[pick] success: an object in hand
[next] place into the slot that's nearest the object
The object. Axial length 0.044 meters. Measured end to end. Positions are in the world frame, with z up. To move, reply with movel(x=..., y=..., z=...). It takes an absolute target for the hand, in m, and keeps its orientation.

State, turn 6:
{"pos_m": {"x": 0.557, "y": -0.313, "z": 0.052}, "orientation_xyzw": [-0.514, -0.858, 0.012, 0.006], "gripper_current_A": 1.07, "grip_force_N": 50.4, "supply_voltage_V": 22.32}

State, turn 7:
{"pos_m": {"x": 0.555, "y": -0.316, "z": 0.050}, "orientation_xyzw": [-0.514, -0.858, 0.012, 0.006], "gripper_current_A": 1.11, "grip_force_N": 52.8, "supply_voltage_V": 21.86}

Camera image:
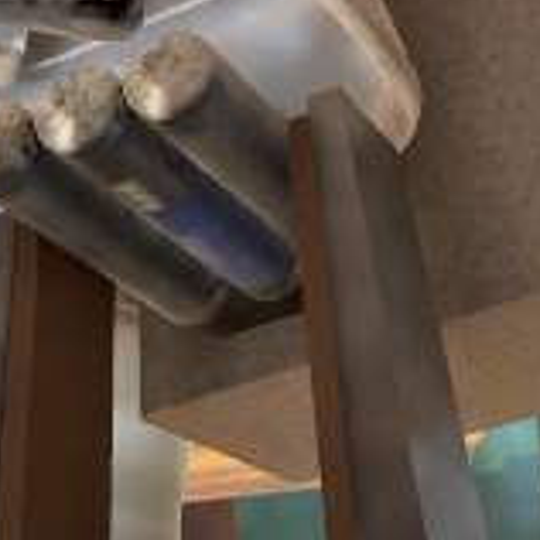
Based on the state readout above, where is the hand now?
{"x": 0.555, "y": -0.316, "z": 0.050}
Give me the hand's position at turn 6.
{"x": 0.557, "y": -0.313, "z": 0.052}
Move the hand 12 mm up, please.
movel(x=0.555, y=-0.316, z=0.062)
